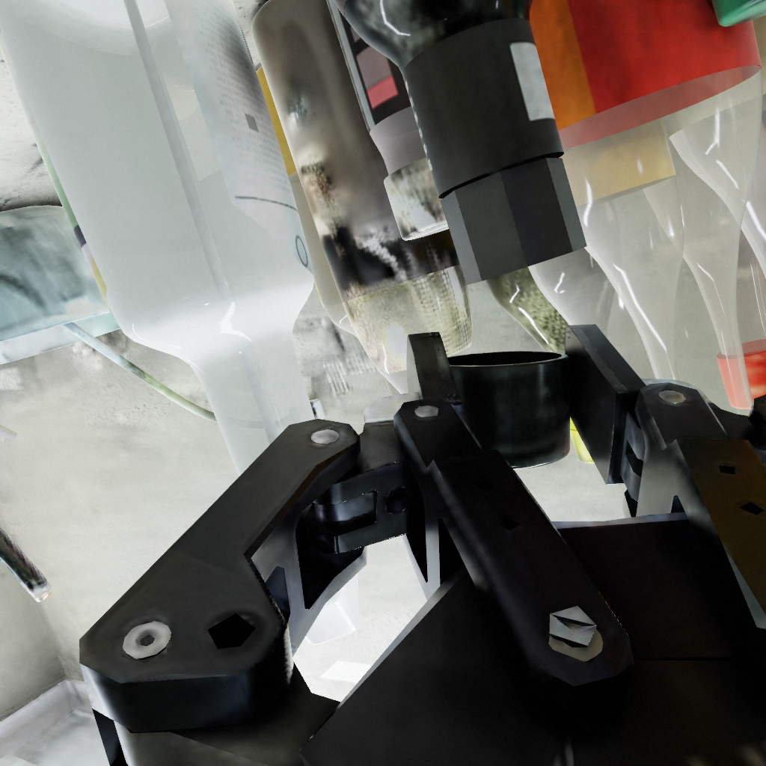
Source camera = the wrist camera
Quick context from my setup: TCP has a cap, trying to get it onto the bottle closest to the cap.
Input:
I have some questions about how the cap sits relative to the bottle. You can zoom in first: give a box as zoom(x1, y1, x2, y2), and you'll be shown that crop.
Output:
zoom(230, 160, 610, 540)
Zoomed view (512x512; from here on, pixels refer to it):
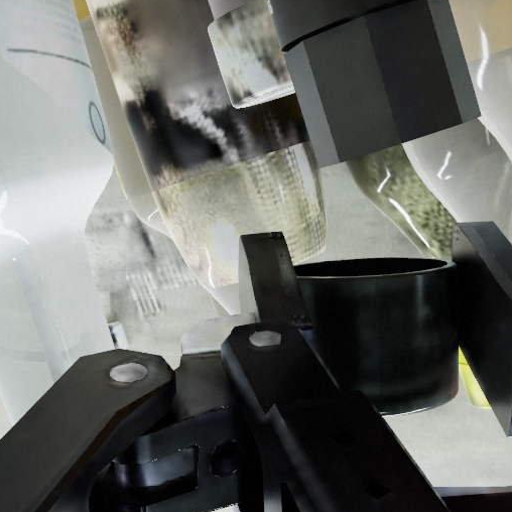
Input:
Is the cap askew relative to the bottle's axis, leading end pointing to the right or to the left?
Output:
Right
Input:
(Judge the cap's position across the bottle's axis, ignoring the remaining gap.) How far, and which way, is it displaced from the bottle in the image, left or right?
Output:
12.1 mm left
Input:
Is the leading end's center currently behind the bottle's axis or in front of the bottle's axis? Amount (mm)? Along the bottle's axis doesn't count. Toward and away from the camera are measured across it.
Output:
Hard to tell from this view: probably between 4.0 mm in front and 14.0 mm behind. A closer look or another angle would help.
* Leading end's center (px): (362, 265)
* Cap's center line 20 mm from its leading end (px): (367, 373)
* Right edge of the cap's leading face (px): (459, 260)
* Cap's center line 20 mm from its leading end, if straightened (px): (394, 369)
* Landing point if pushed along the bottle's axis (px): (331, 164)
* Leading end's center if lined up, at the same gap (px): (429, 248)
